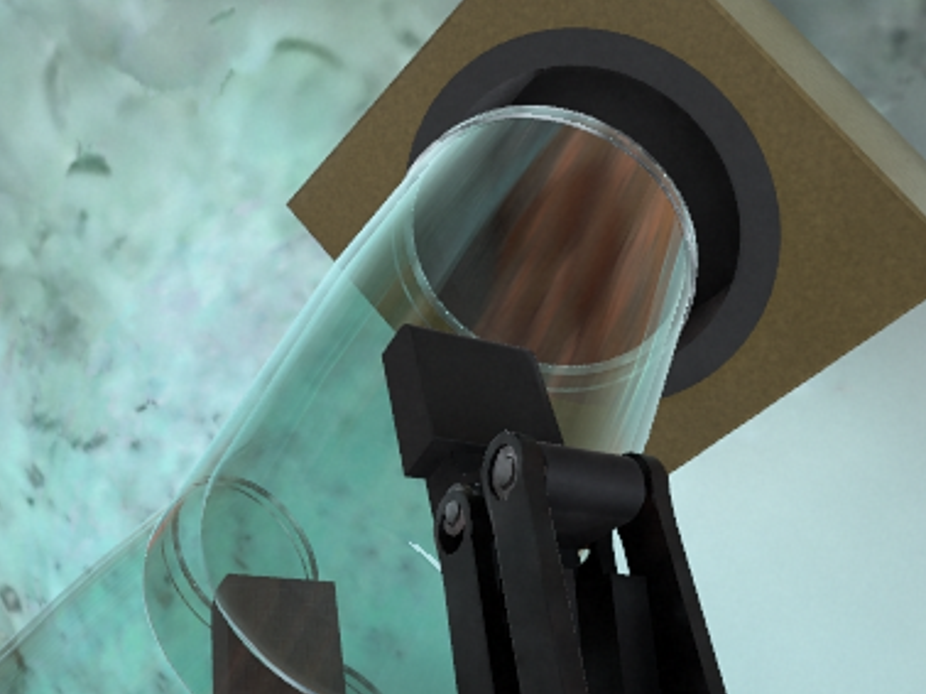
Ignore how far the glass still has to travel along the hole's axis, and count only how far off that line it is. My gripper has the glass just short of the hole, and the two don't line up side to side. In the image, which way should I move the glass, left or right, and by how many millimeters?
Right, 3.4 mm

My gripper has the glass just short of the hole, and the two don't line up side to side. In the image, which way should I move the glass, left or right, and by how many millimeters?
Right, 3.4 mm

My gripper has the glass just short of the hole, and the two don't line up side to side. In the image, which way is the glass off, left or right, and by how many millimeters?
Left, 3.4 mm

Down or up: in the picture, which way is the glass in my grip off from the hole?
down

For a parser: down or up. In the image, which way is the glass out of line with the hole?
down

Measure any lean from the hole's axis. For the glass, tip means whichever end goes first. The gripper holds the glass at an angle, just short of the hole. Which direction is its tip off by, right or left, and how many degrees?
Left, 5.8 degrees

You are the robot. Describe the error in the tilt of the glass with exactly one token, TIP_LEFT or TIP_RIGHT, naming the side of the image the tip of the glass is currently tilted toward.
TIP_LEFT

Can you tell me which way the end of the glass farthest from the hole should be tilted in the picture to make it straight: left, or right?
Left

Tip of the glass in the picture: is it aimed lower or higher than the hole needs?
higher
